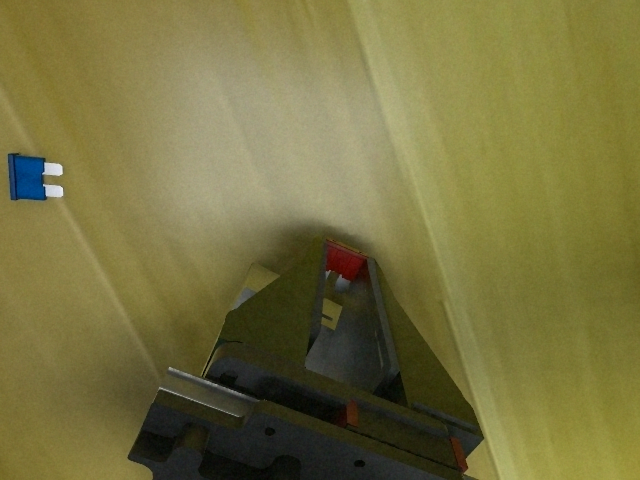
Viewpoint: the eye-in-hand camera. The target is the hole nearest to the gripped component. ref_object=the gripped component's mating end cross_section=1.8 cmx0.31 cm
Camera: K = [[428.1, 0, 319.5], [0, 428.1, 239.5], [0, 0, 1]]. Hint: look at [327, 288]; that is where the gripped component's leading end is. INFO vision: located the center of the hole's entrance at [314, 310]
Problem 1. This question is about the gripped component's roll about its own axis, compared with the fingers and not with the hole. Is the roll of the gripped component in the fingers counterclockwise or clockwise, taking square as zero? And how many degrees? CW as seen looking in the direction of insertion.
Clockwise, 3°

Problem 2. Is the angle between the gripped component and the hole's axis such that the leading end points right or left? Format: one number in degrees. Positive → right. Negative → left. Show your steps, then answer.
Leading end at [327, 288]
10 mm back along its center line: [337, 267]
If it were straight, that would be at [339, 268]
The difference has a component of 2.2 px left
At about 2.45 px/mm, that's 2.2 / 2.45 = 0.9 mm
Its tail end leans asin(0.9 / 10) = 5° that way, so its leading end points right
Final answer: 5

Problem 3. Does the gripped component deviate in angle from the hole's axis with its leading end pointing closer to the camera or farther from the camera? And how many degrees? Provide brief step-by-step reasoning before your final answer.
If it were straight, the gripped component would be seen about 73° from end-on
It's seen about 72° from end-on
Its tail end leans 73 - 72 = 1° closer to the camera, so its leading end points farther from the camera
Final answer: Farther, 1°
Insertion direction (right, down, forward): [-0.49, 0.85, 0.21]
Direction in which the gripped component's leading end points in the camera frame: [-0.41, 0.89, 0.22]
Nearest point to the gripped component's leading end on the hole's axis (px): [328, 287]
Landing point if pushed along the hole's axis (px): [313, 312]
